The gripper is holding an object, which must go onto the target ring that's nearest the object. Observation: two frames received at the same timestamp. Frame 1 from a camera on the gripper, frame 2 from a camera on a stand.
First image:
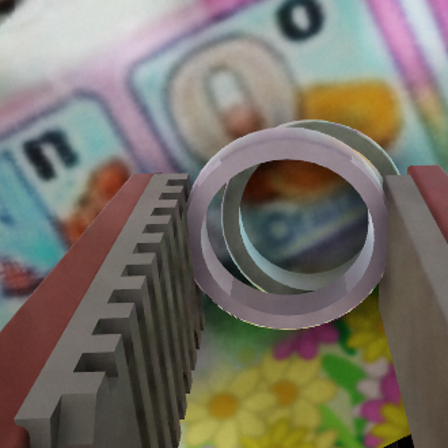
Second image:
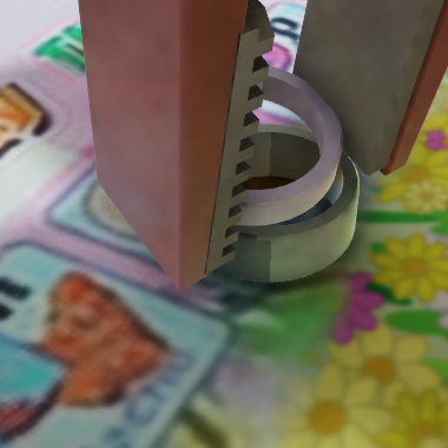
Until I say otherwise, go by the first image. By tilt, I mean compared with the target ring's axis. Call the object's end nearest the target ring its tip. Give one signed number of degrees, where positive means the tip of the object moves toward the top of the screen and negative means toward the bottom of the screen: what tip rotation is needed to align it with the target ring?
-13

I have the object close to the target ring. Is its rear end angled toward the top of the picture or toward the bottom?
Bottom

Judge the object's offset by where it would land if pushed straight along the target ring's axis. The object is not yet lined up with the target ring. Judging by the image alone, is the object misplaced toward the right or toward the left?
Toward the left

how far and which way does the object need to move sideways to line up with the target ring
4.0 mm right

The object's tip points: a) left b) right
b

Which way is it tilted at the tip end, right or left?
right

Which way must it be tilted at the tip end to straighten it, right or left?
left
